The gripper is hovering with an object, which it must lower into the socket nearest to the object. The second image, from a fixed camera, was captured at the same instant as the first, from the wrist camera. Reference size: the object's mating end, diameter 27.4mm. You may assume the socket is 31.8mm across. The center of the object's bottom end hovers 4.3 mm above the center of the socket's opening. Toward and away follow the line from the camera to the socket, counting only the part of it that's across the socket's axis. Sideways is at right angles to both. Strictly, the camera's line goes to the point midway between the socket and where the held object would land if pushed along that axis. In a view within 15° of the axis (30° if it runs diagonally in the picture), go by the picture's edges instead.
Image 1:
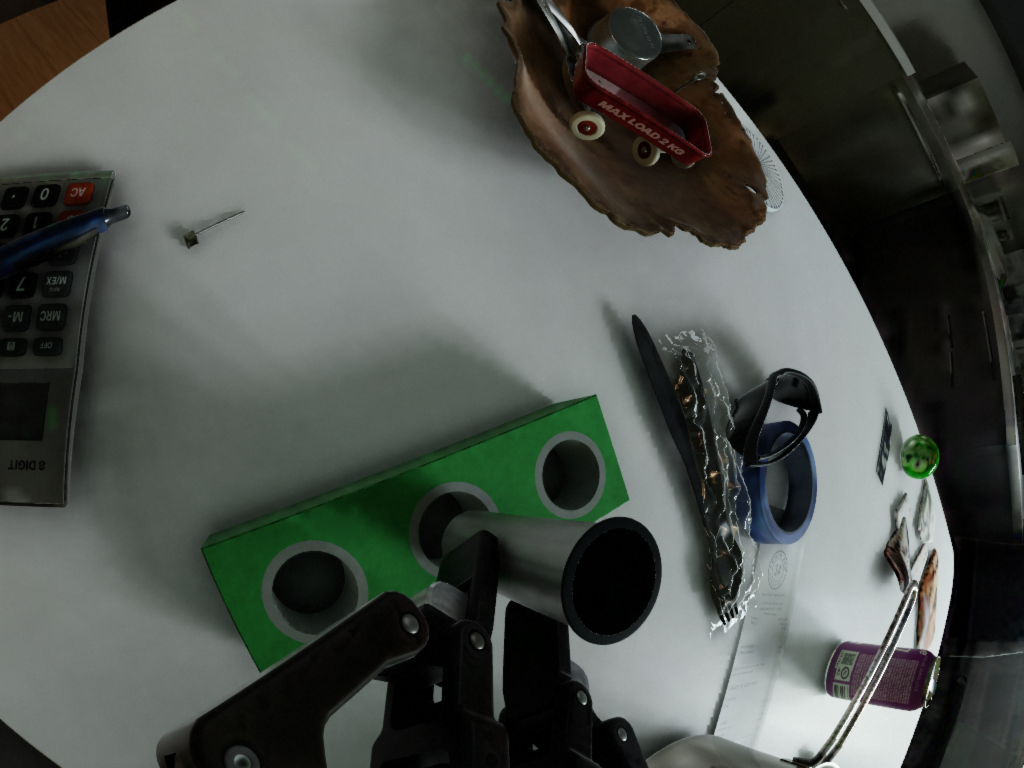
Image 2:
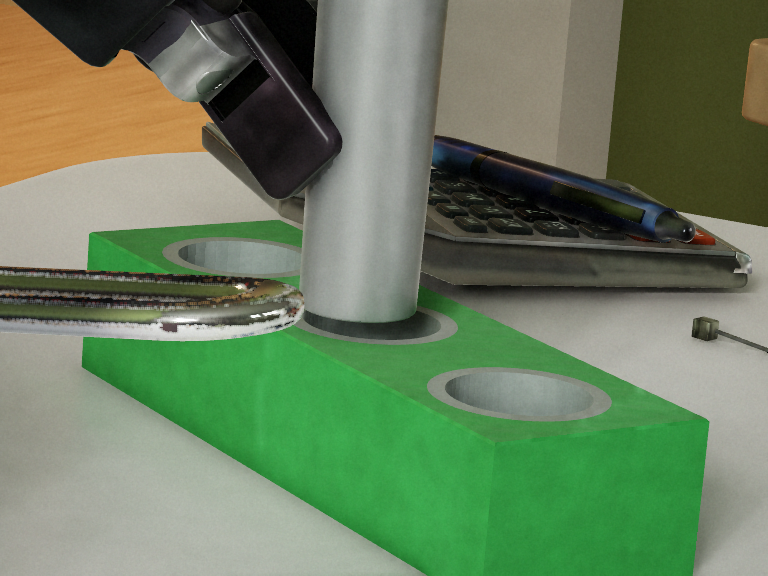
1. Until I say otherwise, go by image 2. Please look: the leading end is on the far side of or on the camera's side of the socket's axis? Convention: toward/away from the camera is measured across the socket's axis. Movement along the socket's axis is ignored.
Camera's side

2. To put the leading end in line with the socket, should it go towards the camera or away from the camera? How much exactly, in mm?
Away, 5.7 mm

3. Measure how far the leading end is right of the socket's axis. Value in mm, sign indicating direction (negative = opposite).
-3.5

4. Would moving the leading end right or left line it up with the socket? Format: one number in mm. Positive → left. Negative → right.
-3.5

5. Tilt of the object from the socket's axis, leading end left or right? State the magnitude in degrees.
0°

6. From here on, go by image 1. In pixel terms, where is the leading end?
(473, 543)

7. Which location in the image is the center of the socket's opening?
(457, 531)

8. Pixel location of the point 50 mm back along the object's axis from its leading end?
(545, 564)

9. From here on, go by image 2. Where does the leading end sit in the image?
(357, 307)

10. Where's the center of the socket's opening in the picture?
(371, 320)

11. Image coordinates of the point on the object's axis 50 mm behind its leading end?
(375, 90)

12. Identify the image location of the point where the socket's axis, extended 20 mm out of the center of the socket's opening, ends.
(378, 235)

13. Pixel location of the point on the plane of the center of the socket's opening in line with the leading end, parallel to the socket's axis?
(355, 325)

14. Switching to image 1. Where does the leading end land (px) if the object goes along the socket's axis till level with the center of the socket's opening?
(468, 542)

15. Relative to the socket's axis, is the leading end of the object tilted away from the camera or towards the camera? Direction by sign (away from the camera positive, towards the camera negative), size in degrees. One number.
0
